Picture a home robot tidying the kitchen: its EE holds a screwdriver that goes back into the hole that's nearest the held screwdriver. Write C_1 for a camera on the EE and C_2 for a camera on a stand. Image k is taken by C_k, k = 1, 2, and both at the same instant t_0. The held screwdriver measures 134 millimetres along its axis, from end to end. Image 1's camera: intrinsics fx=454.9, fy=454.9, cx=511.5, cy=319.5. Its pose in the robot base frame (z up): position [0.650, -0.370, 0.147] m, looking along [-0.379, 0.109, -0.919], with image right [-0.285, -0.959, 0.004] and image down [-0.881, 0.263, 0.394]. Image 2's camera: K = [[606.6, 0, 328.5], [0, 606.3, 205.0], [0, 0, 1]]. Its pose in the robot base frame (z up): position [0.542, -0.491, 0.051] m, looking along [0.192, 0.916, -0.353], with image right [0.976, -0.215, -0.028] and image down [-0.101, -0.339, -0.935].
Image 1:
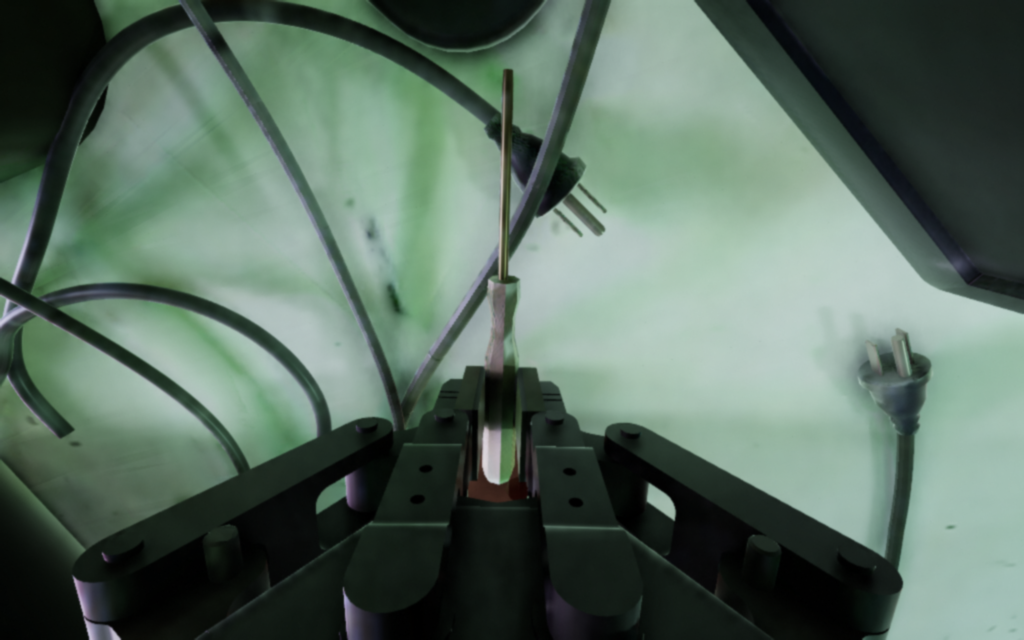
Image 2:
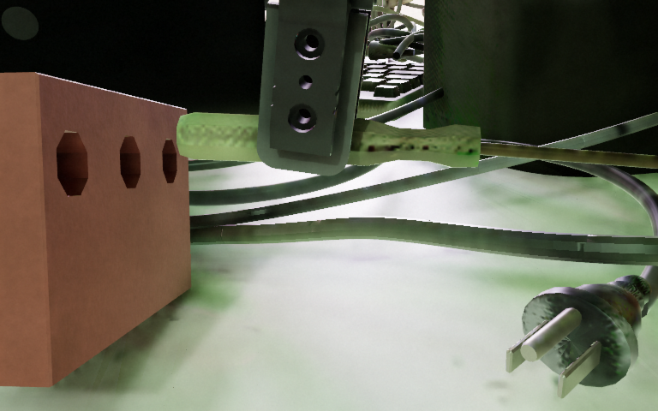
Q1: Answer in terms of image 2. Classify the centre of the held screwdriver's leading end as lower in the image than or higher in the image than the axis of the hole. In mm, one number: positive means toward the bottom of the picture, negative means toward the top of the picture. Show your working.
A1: Leading end at (182, 136), hole at (130, 162)
Gap along the axis ≈ 11.1 mm
Pushed straight in, it lands at (141, 136)
Its miss has a component of 25.6 px toward the top of the picture
Scale that way ≈ 3.92 px/mm
Offset = 25.6 / 3.92 = 6.5 mm
Answer: -6.5
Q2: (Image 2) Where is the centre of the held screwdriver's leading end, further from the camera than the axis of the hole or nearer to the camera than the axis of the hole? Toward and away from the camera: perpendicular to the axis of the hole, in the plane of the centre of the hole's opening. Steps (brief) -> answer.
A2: Image 2: leading end at (182, 136), hole at (130, 162)
Image 1: leading end at (498, 474), hole at (521, 488)
Let g be the gap along the axis, d the offset away from image 2's camera, and s the offset downward in image 2
s ≈ -6.5 mm
In image 2 it looks 13.1 mm out along the axis: 0.92 g + 0.38 d + 0.01 s = 13.1
In image 1 it looks -8.9 mm across the axis (right is positive): -0.97 d + 0.23 s = -8.9
Solving: g = 11.2 mm, d = 7.6 mm
Answer: Further
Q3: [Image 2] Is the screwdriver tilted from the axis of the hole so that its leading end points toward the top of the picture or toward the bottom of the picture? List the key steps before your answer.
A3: Leading end at (182, 136)
50 mm back along its center line: (374, 142)
If it were straight, that would be at (374, 134)
The difference has a component of 8.0 px toward the bottom of the picture
At about 3.96 px/mm, that's 8.0 / 3.96 = 2.0 mm
Its back end leans asin(2.0 / 50) = 2° that way, so its leading end points toward the top of the picture
Answer: Up
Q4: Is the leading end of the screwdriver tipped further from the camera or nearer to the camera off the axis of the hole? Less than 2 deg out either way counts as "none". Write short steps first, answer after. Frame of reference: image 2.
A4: If it were straight, the screwdriver would be seen about 72° from end-on
It's seen about 71° from end-on
Its back end leans 72 - 71 = 1° nearer to the camera, so its leading end points further from the camera
Answer: none
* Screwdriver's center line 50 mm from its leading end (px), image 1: (500, 353)
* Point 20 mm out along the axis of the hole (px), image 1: (522, 447)
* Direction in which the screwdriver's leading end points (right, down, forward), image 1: [-0.03, 0.93, 0.36]
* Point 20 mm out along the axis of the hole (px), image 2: (208, 161)
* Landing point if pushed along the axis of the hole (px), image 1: (498, 497)
